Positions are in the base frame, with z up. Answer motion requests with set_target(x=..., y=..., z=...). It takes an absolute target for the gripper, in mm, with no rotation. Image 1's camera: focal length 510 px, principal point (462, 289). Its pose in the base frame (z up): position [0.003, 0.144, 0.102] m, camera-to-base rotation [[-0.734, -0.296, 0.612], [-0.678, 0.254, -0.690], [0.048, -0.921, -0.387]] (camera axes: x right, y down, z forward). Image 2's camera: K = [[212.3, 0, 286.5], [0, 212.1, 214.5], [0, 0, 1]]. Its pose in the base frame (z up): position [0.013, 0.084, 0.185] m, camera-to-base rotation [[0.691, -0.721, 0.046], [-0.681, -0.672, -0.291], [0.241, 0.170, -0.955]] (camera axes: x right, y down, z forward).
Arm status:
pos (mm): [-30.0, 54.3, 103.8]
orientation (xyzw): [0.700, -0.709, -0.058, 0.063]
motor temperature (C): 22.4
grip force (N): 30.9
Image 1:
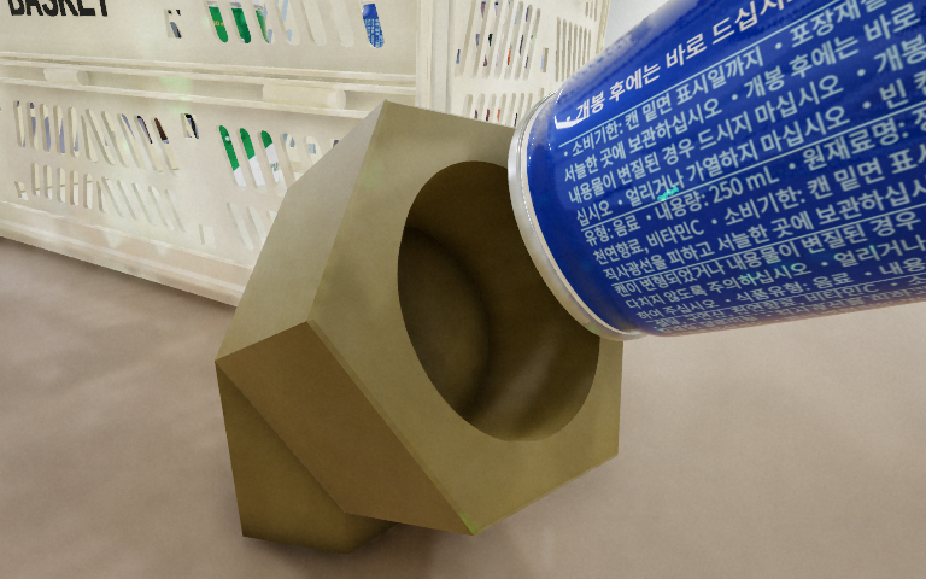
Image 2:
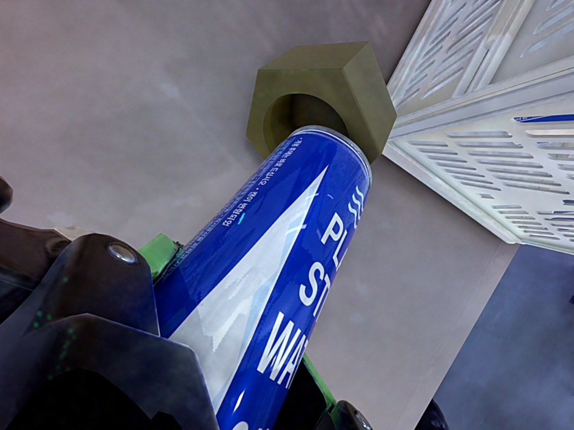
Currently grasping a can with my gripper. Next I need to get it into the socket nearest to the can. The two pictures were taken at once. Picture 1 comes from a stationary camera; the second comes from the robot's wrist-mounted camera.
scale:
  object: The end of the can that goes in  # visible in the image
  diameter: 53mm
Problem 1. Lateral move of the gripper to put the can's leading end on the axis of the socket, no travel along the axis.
set_target(x=-34.8, y=70.3, z=96.0)
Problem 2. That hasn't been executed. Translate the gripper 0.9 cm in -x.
set_target(x=-39.0, y=54.3, z=103.8)
